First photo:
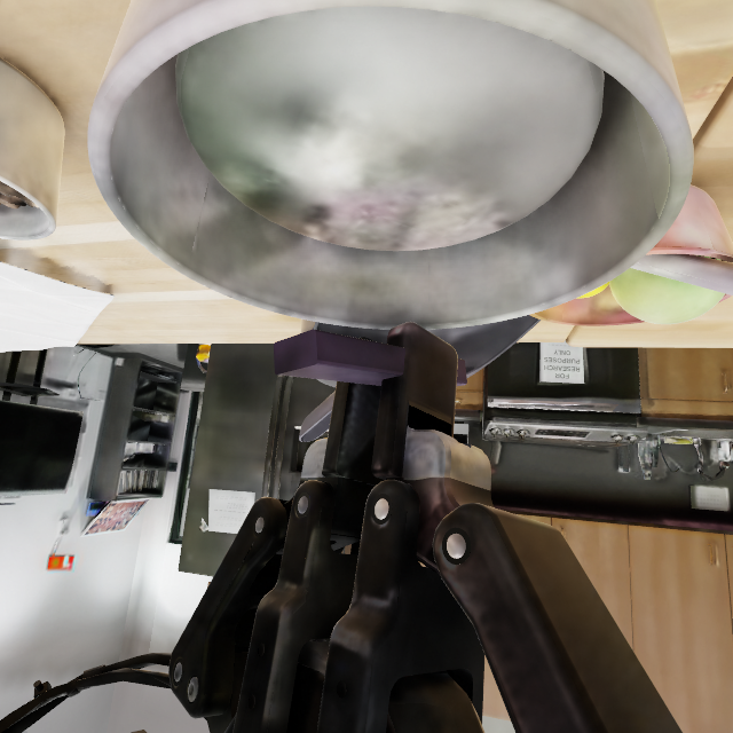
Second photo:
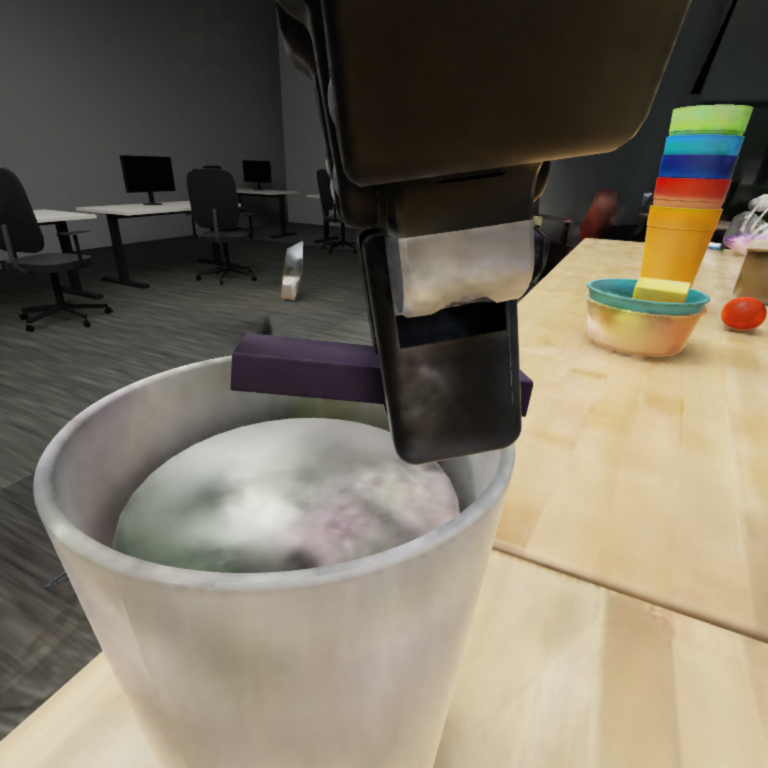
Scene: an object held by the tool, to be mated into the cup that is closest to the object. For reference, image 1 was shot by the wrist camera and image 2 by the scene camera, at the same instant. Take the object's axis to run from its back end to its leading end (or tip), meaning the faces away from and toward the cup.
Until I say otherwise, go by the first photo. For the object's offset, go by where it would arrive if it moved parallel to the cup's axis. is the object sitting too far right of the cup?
yes
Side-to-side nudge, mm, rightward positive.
-1.2 mm
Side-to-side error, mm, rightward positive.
1.2 mm
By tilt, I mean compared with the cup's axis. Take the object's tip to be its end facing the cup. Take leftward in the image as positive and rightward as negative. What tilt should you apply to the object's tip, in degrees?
-7°
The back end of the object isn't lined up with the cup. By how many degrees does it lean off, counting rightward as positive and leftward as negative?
+7°
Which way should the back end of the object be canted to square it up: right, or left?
It should be canted left.
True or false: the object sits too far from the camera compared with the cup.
True
